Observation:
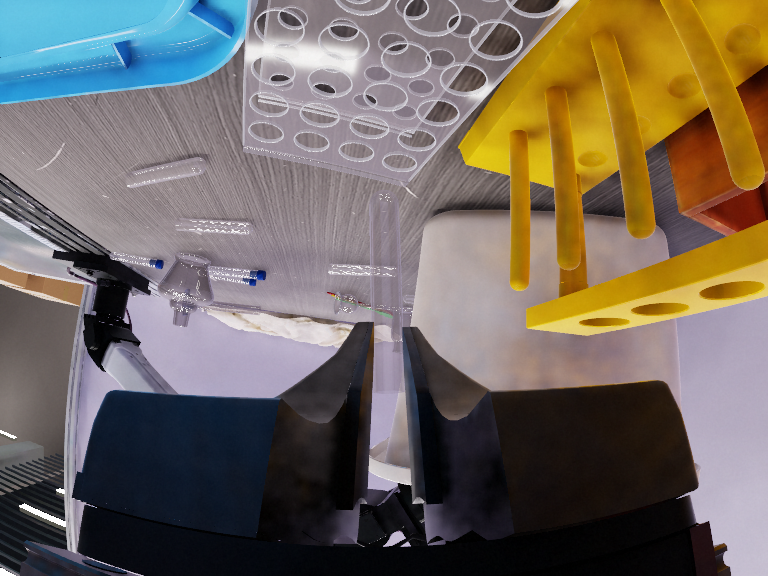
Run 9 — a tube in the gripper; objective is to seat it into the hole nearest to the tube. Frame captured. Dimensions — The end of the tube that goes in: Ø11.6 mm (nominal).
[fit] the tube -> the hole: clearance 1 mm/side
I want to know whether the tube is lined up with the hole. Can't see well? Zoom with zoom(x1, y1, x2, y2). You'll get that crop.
zoom(310, 100, 490, 280)
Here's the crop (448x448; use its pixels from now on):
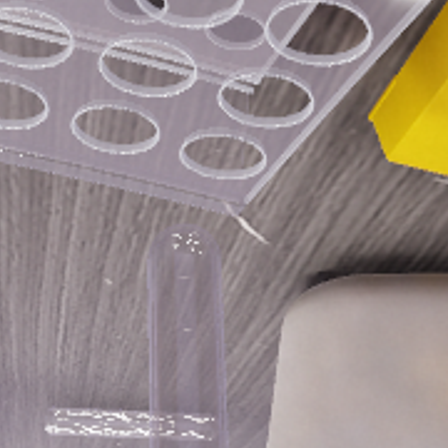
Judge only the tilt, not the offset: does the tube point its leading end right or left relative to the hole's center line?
Left
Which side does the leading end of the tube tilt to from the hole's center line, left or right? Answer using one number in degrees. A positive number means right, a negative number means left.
-7
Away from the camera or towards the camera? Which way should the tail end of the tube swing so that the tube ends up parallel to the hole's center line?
Towards
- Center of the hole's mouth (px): [222, 158]
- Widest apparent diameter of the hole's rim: 82 px
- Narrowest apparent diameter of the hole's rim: 41 px
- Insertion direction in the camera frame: [0.10, -0.97, 0.23]
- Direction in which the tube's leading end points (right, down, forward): [-0.02, -0.99, 0.15]
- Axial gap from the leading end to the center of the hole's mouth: 13.8 mm
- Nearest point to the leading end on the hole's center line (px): [215, 231]
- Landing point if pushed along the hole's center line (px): [192, 153]
